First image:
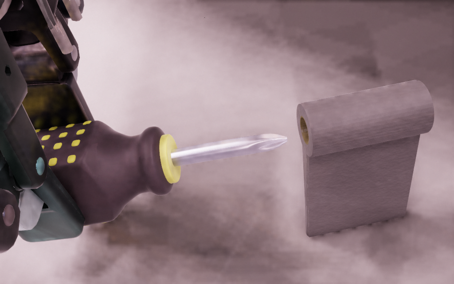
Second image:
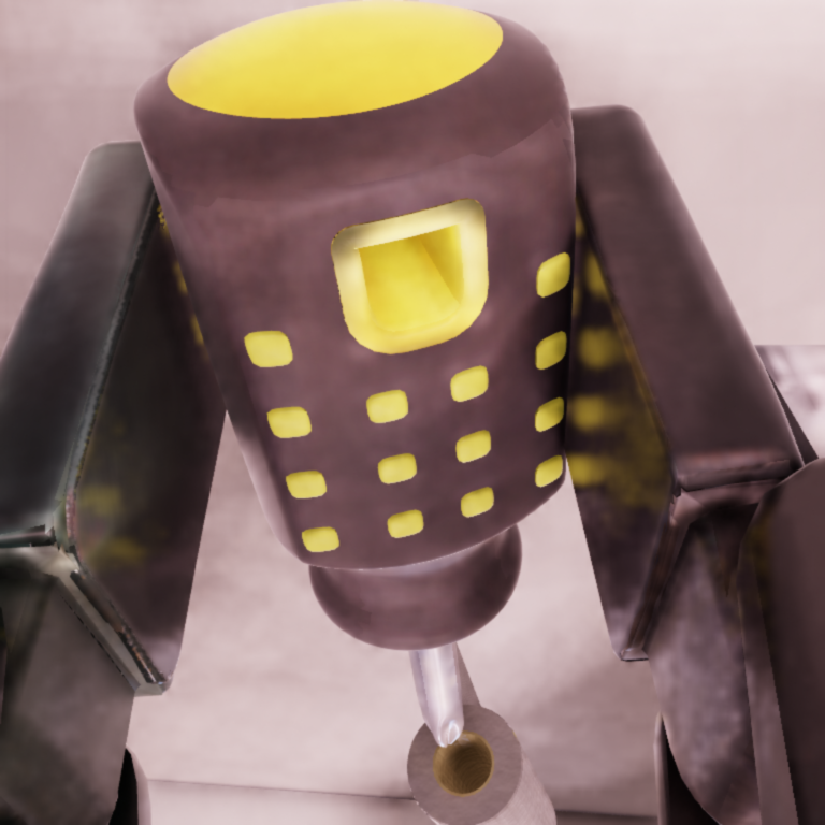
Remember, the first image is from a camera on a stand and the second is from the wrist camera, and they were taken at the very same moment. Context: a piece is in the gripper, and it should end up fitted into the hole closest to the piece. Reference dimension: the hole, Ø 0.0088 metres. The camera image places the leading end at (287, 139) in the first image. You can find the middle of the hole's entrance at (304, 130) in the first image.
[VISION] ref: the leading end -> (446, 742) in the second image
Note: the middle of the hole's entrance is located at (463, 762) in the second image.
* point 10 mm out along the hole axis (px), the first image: (274, 136)
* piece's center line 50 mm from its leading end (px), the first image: (142, 162)
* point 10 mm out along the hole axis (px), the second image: (448, 742)
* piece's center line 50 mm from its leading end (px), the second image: (412, 521)
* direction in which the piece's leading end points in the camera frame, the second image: [0.10, 0.74, 0.66]
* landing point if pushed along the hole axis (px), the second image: (455, 754)
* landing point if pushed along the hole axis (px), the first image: (305, 135)
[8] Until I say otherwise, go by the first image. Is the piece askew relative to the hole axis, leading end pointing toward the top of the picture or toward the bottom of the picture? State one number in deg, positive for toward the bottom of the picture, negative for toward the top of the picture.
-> 2
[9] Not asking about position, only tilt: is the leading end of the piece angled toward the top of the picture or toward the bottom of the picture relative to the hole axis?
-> down
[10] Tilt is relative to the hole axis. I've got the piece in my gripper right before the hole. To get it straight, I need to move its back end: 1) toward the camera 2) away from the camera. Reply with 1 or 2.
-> 1
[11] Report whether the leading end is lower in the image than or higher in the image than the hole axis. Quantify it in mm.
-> lower, 1.7 mm
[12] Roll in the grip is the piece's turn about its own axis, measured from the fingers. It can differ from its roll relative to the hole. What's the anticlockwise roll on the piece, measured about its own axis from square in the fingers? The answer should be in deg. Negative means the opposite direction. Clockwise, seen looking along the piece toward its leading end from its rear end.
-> 24
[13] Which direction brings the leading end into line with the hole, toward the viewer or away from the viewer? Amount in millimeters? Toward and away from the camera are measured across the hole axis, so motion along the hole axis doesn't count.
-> toward, 0.5 mm
